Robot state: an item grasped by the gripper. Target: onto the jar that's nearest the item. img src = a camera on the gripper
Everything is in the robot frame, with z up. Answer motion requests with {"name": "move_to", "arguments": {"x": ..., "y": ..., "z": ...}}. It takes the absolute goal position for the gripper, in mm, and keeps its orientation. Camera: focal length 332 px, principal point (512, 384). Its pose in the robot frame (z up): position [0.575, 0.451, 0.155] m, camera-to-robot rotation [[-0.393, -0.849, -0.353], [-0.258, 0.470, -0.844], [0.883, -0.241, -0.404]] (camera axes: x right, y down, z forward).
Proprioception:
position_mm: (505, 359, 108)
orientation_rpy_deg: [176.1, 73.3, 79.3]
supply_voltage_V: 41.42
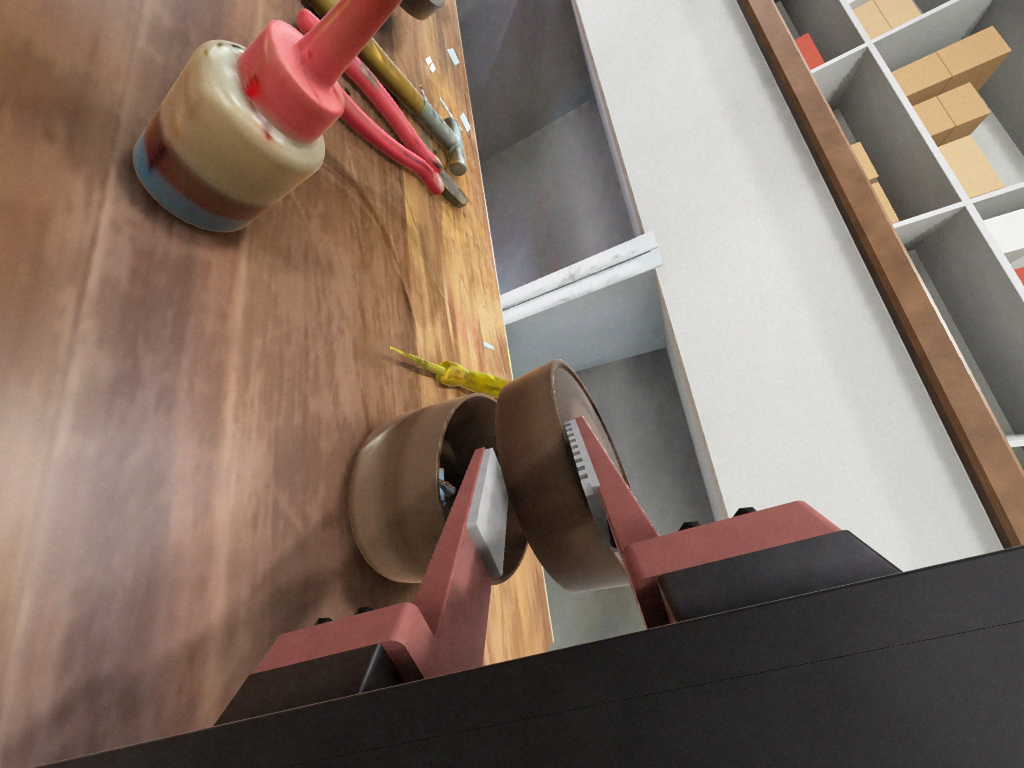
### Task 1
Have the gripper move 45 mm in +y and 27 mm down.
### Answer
{"name": "move_to", "arguments": {"x": 505, "y": 404, "z": 81}}
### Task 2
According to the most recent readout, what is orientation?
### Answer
[176.1, 73.3, 79.3]
